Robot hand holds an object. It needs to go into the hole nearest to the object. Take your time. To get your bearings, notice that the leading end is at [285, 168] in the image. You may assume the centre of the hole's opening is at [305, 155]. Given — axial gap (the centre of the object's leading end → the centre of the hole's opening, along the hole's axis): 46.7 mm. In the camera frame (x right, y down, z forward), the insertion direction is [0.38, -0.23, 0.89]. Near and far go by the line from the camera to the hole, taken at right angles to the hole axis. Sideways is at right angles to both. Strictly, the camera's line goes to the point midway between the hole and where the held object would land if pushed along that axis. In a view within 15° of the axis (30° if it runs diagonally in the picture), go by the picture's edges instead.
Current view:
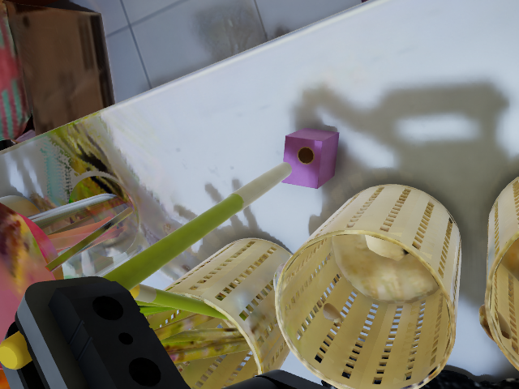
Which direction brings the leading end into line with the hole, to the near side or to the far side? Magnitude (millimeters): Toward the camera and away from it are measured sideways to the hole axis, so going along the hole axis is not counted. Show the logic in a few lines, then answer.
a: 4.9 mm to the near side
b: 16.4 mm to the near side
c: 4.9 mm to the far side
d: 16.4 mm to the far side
Leading end at [285, 168], hole at [305, 155]
Gap along the axis ≈ 46.7 mm
Pushed straight in, it lands at [313, 152]
Its miss has a component of 8.2 px to the near side
Scale that way ≈ 1.67 px/mm
Offset = 8.2 / 1.67 = 4.9 mm
So: c

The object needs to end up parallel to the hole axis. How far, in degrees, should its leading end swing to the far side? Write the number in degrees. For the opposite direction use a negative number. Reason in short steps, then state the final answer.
If it were straight, the object would be seen about 23° from end-on
It's seen about 22° from end-on
Its rear end leans 23 - 22 = 1° to the near side, so its leading end points to the far side
So: -1

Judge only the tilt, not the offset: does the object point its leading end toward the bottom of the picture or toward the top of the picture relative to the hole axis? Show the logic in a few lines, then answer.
Leading end at [285, 168]
50 mm back along its center line: [247, 194]
If it were straight, that would be at [244, 191]
The difference has a component of 4.1 px toward the bottom of the picture
At about 2.46 px/mm, that's 4.1 / 2.46 = 1.7 mm
Its rear end leans asin(1.7 / 50) = 2° that way, so its leading end points toward the top of the picture
So: Up
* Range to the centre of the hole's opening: 31.2 cm
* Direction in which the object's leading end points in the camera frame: [0.36, -0.26, 0.90]
